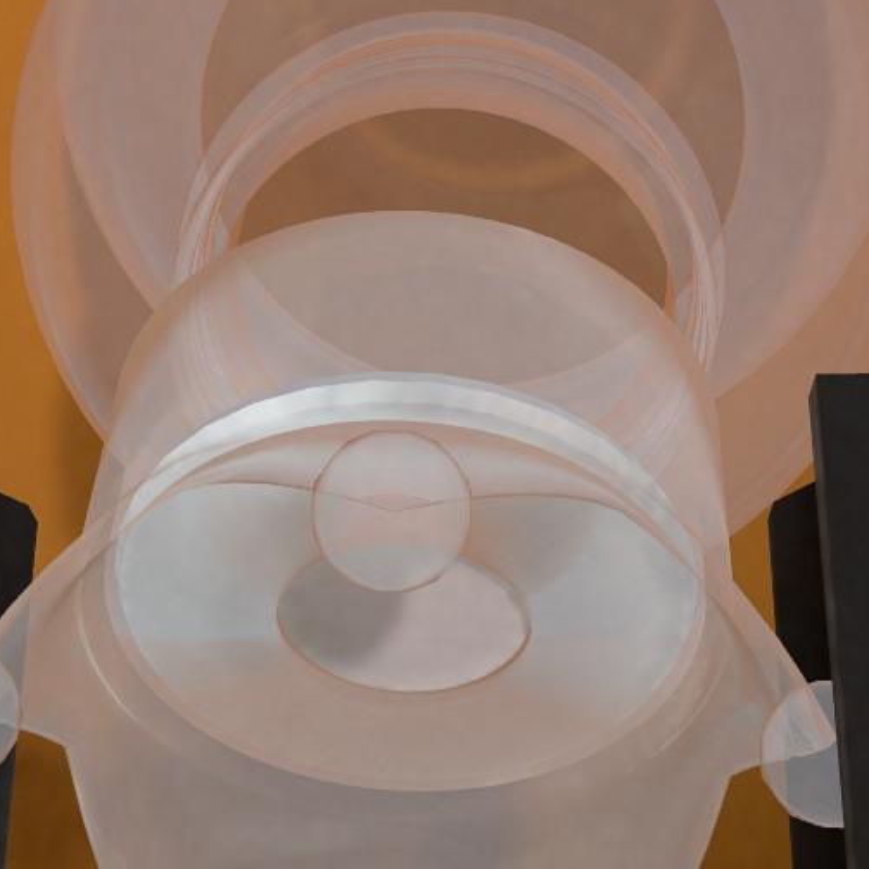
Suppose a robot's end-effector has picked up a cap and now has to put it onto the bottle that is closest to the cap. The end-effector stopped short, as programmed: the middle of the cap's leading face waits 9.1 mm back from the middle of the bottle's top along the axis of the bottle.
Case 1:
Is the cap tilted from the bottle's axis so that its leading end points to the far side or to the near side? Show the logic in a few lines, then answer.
Leading end at (416,447)
30 mm back along its center line: (387,843)
If it were straight, that would be at (381,676)
The difference has a component of 186.5 px to the far side
At about 16.84 px/mm, that's 186.5 / 16.84 = 11.1 mm
Its tail end leans asin(11.1 / 30) = 22° that way, so its leading end points to the near side
=> Near side

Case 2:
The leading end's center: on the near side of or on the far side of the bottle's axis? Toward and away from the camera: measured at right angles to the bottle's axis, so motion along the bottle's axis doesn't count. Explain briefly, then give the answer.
Leading end at (416,447), bottle at (437,345)
Gap along the axis ≈ 9.1 mm
Pushed straight on, it lands at (425,396)
Its miss has a component of 52.1 px to the far side
Scale that way ≈ 13.75 px/mm
Offset = 52.1 / 13.75 = 3.8 mm
=> Far side

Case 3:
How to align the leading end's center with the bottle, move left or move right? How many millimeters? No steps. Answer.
Right, 0.3 mm

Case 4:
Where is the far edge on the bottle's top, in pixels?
(399,587)

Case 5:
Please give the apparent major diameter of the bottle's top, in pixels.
540 px

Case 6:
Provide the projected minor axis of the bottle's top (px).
504 px

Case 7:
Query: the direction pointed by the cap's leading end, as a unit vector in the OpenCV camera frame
[0.03, -0.67, 0.74]

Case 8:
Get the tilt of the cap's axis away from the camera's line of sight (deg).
45°

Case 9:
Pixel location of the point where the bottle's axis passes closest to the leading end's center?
(429,393)
